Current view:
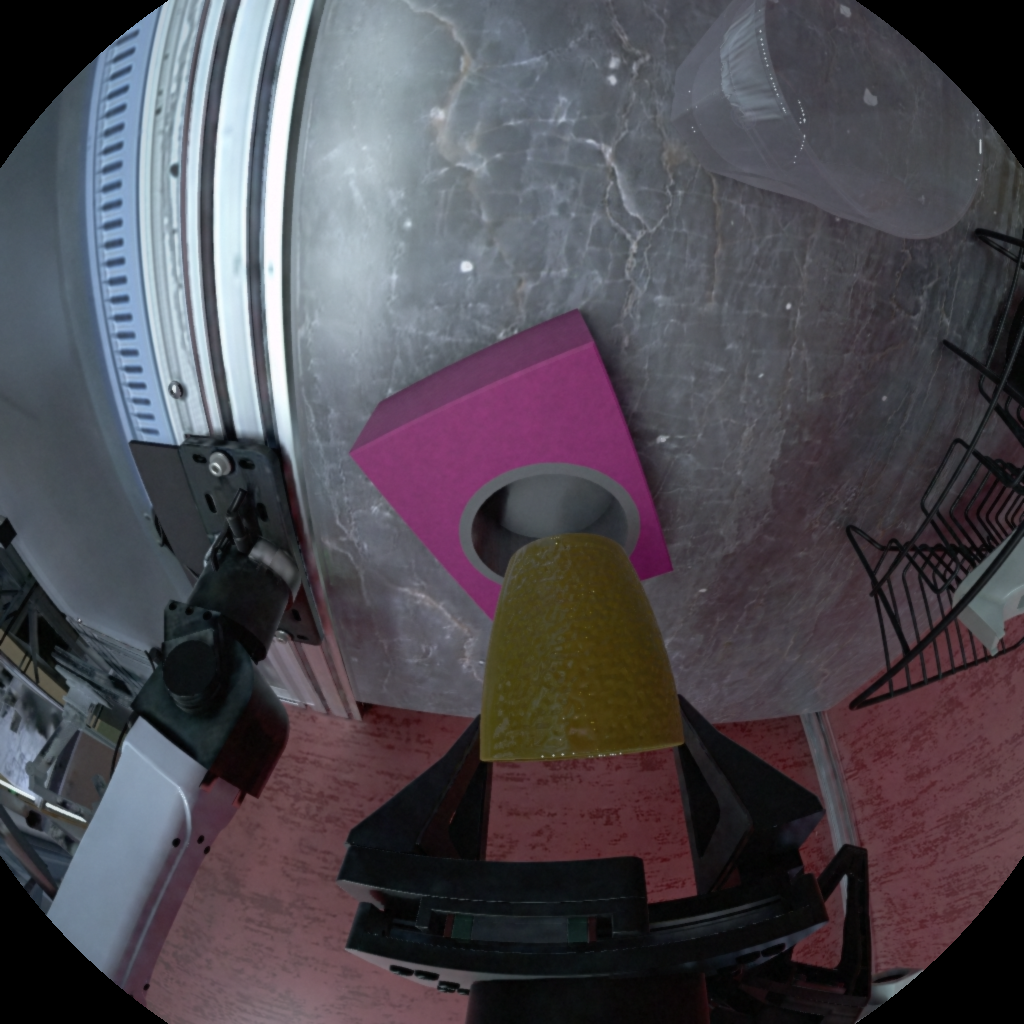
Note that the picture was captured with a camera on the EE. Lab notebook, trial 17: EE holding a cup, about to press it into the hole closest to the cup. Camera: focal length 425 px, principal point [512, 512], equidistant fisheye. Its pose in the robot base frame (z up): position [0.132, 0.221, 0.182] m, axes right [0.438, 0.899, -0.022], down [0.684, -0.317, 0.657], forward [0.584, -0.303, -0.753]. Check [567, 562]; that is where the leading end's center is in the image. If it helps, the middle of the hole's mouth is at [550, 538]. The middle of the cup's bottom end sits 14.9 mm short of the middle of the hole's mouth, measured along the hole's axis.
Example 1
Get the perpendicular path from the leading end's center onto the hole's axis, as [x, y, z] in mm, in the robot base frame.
[-2.6, -6.1, 0.0]

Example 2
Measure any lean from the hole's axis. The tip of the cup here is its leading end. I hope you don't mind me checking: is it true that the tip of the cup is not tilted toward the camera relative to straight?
No

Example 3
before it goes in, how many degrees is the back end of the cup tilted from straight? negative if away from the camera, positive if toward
-15°

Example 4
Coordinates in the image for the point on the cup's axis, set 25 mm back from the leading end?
[572, 618]

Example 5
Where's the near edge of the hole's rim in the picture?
[543, 474]

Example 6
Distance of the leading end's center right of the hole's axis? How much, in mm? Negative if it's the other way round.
6.6

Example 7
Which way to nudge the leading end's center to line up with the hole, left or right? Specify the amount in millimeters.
6.6 mm left

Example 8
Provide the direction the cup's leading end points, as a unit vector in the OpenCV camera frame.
[-0.02, -0.82, 0.57]

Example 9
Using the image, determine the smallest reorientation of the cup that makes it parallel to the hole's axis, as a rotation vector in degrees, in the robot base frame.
[-4, -14, 0]

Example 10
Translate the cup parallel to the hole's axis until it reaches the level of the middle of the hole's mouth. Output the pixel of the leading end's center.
[565, 537]

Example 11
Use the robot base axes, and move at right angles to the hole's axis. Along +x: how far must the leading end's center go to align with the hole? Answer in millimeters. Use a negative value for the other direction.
-2.6

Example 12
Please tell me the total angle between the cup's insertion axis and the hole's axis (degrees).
15
